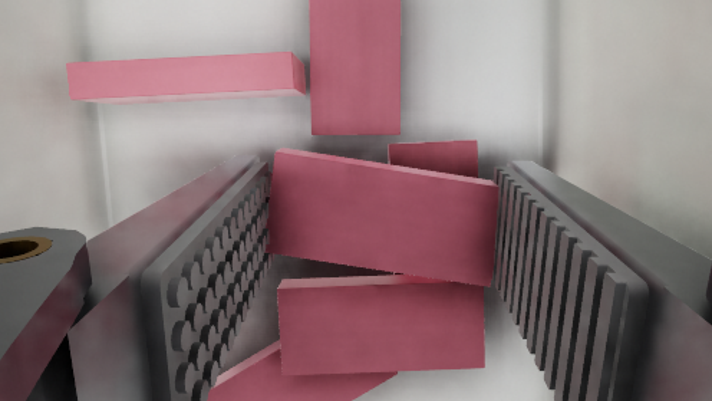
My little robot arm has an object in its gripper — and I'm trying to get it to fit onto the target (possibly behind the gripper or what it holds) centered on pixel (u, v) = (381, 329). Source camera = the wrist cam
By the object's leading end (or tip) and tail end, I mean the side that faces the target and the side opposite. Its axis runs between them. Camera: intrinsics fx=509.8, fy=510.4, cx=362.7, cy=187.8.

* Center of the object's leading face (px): [384, 212]
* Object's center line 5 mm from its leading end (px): [384, 218]
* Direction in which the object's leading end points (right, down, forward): [0.01, -0.19, 0.98]
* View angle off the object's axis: 14°
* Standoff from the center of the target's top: 3.8 mm
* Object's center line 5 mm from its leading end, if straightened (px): [384, 216]
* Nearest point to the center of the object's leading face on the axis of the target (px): [382, 335]
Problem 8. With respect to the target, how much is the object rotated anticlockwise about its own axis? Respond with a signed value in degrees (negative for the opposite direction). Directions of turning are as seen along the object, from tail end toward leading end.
-11
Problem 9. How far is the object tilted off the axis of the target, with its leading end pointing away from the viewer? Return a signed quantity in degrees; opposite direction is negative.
-5
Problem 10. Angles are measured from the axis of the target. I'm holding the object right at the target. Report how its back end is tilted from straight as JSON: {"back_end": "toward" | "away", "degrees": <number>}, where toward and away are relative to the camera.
{"back_end": "away", "degrees": 5}
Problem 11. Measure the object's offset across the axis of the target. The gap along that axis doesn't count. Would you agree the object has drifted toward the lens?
Yes
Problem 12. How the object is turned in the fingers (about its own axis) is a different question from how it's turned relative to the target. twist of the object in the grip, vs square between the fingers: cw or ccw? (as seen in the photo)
cw
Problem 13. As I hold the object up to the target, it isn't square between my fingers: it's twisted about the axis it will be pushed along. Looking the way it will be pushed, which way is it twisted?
Clockwise
